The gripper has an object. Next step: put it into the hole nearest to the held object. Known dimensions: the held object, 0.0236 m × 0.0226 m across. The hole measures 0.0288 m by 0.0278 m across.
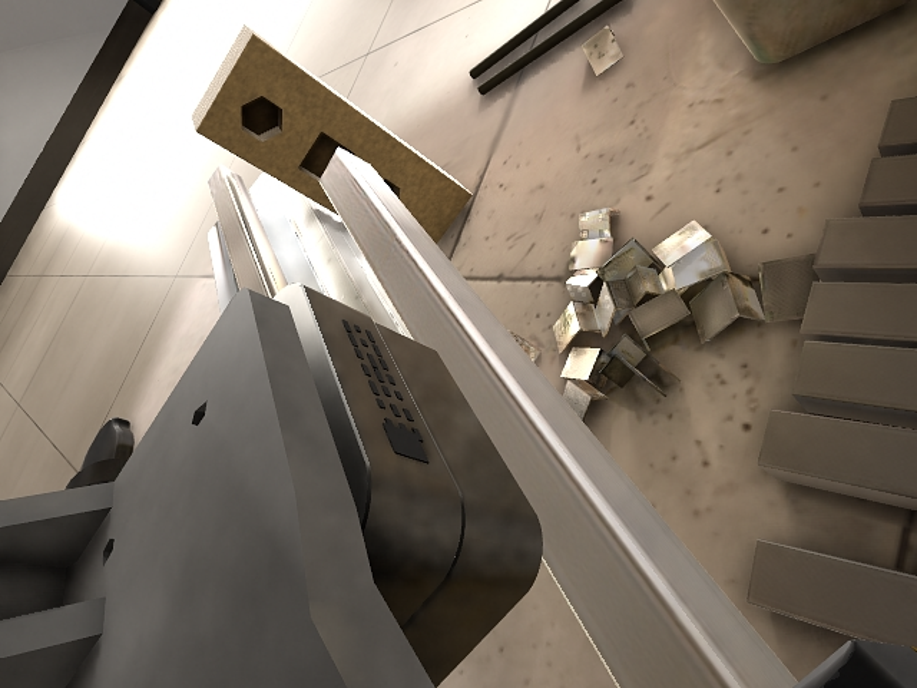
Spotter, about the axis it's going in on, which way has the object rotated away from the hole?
Counterclockwise
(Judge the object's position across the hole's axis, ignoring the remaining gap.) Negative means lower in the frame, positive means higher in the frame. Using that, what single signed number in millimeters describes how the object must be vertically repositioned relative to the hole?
-10.2 mm
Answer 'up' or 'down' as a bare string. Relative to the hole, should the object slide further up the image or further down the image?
down
